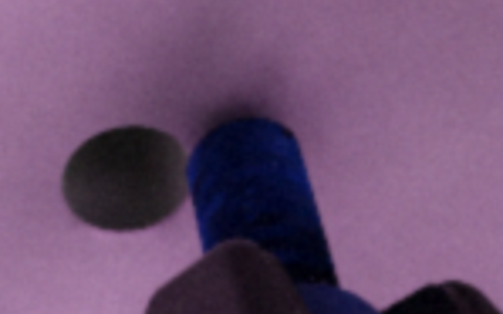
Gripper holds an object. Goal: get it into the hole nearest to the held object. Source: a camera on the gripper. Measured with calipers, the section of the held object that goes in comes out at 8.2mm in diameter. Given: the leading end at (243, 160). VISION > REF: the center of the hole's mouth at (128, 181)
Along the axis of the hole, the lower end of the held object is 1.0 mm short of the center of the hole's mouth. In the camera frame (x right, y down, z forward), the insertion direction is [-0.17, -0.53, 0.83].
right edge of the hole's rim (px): (192, 168)
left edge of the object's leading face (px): (185, 172)
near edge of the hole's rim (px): (117, 130)
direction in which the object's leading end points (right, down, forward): [-0.16, -0.53, 0.83]
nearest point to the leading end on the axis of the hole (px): (130, 190)
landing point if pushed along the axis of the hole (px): (241, 151)
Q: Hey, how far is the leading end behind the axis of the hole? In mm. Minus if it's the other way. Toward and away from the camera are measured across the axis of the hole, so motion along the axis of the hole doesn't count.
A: -1
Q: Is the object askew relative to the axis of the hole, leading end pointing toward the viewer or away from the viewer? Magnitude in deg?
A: away, 0.1 degrees
